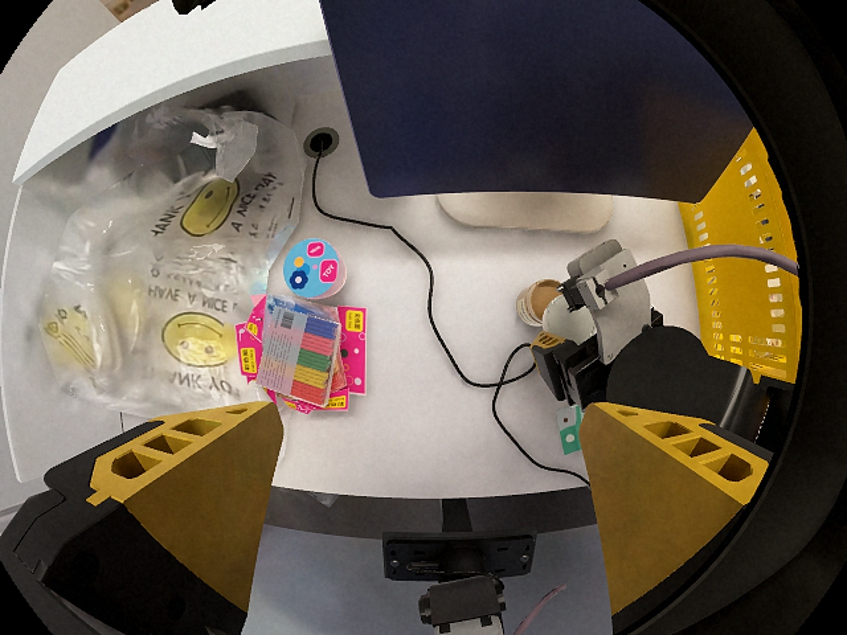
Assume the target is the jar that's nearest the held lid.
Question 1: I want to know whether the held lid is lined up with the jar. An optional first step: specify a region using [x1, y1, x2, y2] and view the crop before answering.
[480, 260, 620, 400]
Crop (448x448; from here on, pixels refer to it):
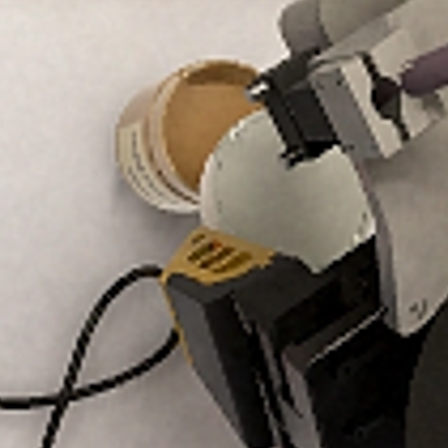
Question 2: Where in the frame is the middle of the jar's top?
[226, 130]
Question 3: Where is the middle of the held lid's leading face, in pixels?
[281, 202]
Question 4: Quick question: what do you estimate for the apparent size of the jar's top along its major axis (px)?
146 px
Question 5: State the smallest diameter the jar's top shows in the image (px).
131 px
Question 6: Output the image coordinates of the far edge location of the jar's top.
[290, 119]
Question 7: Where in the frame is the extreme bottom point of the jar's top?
[239, 202]
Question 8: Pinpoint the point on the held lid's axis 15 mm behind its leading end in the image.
[294, 190]
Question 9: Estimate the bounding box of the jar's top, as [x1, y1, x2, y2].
[158, 58, 291, 203]
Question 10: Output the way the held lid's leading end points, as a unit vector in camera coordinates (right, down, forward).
[0.14, 0.27, 0.95]
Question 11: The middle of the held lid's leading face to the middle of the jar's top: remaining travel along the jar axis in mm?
Can't tell exactly at this size: roughly 15 to 53 mm. A closer look would settle it.
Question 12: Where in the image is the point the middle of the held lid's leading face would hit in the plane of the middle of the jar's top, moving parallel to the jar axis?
[253, 205]
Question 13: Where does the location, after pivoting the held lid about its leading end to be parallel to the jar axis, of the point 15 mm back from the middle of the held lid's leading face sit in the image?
[300, 201]
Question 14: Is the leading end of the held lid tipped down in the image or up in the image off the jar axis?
Down
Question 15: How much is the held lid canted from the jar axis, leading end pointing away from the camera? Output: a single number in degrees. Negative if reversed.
5
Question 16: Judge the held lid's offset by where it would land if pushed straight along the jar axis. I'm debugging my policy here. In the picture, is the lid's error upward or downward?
Downward
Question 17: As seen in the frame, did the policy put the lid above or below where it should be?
Below
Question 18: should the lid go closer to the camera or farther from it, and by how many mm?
closer to the camera, 5.2 mm
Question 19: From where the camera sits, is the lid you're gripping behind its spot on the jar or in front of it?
Behind
